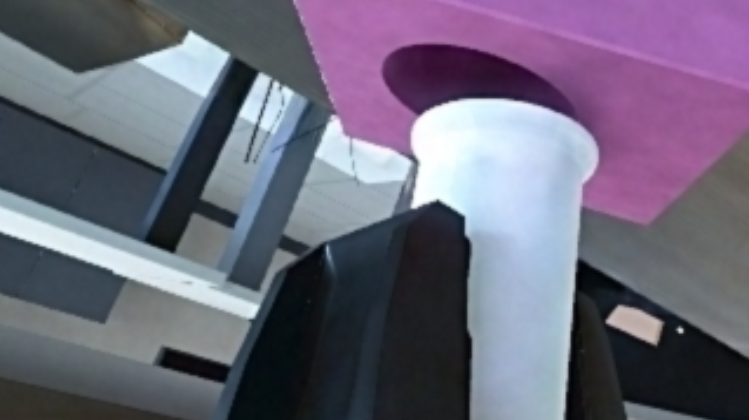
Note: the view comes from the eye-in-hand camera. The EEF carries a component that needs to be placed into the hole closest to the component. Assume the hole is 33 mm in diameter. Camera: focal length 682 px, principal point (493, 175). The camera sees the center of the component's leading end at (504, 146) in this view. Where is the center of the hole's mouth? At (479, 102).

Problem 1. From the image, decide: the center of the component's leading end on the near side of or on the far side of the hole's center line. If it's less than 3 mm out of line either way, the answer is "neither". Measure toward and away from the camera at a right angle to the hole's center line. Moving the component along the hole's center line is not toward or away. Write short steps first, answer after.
Leading end at (504, 146), hole at (479, 102)
Gap along the axis ≈ 5.9 mm
Pushed straight in, it lands at (514, 114)
Its miss has a component of 0.1 px to the far side
Scale that way ≈ 2.6 px/mm
Offset = 0.1 / 2.6 = 0.0 mm
So: neither

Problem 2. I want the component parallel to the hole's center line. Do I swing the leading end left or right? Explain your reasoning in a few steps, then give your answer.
Leading end at (504, 146)
30 mm back along its center line: (479, 334)
If it were straight, that would be at (448, 329)
The difference has a component of 30.6 px right
At about 6.98 px/mm, that's 30.6 / 6.98 = 4.4 mm
Its rear end leans asin(4.4 / 30) = 8° that way, so its leading end points left
So: right

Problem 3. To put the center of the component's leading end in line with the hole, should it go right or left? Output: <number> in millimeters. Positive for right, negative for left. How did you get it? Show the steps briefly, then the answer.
Leading end at (504, 146), hole at (479, 102)
Gap along the axis ≈ 5.9 mm
Pushed straight in, it lands at (514, 114)
Its miss has a component of 37.3 px right
Scale that way ≈ 6.17 px/mm
Offset = 37.3 / 6.17 = 6.0 mm
So: -6.0

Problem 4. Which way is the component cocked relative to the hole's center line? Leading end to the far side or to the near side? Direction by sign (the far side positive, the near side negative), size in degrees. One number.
5
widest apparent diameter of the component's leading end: 187 px
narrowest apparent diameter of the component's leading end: 85 px
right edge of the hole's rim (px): (575, 133)
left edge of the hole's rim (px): (381, 71)
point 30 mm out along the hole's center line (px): (420, 278)
